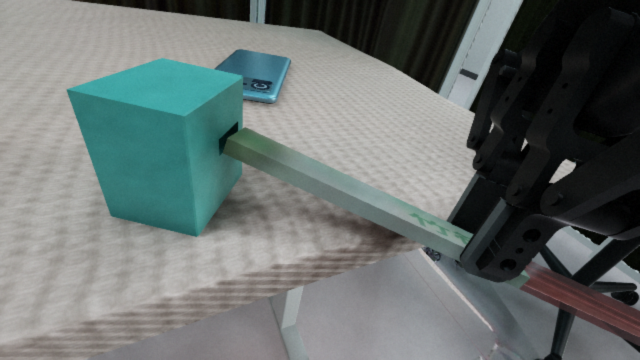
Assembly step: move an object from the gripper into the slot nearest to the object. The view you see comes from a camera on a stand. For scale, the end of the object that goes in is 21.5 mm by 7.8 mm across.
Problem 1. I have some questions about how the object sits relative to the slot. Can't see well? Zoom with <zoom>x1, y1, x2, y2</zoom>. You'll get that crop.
<zoom>170, 70, 360, 260</zoom>
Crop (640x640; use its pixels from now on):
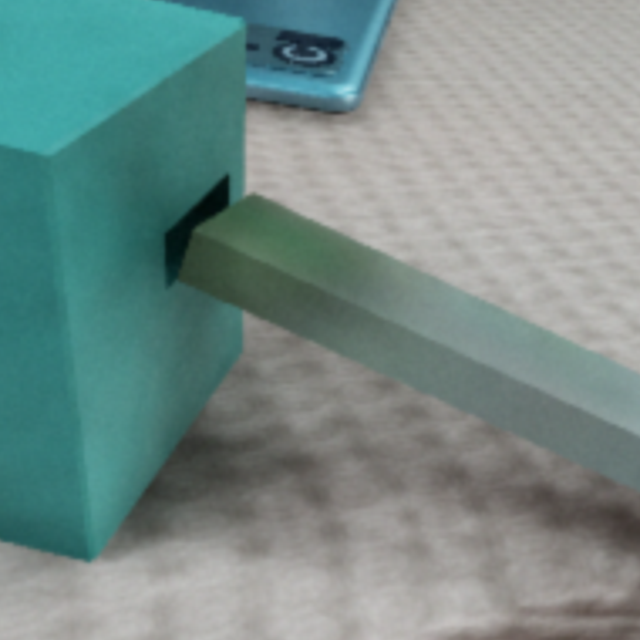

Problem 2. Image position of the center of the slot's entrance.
(199, 227)

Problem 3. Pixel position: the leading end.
(216, 232)

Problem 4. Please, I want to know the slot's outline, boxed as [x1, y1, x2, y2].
[164, 170, 230, 290]

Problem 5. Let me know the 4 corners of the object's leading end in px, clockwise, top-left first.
(192, 229), (251, 190), (236, 235), (177, 280)

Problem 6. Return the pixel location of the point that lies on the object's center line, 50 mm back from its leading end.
(532, 379)

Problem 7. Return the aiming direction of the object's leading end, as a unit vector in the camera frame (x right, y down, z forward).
[-0.91, -0.42, -0.07]

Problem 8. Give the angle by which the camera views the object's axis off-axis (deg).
75.5 degrees

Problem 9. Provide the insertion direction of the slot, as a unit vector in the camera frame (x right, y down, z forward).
[-0.97, -0.23, 0.03]

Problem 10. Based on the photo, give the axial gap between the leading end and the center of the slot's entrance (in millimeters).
3.0 mm

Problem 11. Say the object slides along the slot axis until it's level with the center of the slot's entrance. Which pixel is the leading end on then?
(196, 228)

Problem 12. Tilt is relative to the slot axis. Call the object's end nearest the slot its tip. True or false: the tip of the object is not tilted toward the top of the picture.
False

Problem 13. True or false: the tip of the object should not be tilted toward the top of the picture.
True

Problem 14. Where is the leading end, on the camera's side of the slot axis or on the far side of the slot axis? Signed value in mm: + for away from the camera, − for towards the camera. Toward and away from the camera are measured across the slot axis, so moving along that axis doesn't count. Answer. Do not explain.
-1.1

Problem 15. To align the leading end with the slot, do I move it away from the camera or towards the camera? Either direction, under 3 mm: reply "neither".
neither

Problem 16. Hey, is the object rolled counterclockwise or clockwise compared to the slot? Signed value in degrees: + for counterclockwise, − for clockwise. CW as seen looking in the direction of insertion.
-9.9

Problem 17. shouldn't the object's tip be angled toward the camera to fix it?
no

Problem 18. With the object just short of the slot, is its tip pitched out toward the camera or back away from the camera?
Out toward the camera
